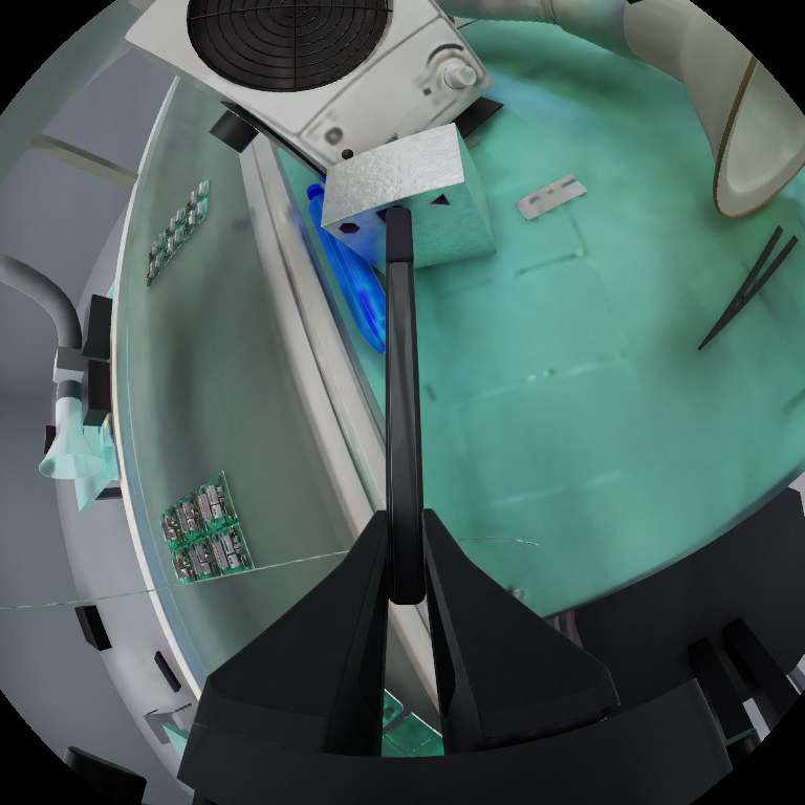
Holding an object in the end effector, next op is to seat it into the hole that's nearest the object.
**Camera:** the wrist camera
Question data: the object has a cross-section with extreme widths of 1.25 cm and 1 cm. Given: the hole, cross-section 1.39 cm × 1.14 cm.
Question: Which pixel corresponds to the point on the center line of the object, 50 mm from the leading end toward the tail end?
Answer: (400, 286)

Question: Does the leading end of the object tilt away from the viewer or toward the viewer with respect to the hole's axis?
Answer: away

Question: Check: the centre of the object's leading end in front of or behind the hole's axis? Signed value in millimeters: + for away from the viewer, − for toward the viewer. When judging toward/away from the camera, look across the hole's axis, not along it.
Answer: -5.1

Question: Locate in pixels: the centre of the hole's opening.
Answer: (392, 214)

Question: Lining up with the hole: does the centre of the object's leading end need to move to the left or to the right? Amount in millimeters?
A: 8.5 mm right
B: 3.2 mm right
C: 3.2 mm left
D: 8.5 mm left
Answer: C

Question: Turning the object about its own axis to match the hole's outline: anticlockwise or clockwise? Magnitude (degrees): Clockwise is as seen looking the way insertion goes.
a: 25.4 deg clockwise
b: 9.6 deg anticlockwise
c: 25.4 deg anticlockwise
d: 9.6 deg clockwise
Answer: c

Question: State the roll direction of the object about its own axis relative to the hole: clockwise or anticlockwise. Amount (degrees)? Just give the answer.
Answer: clockwise, 25.4 deg

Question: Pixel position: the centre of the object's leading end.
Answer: (398, 213)

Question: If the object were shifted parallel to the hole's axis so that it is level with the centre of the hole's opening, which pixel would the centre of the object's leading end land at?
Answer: (398, 208)

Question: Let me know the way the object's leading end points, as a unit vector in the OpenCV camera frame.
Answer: [-0.02, -0.94, 0.33]

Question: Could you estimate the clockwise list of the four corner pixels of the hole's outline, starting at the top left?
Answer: (375, 212), (399, 204), (408, 216), (385, 222)
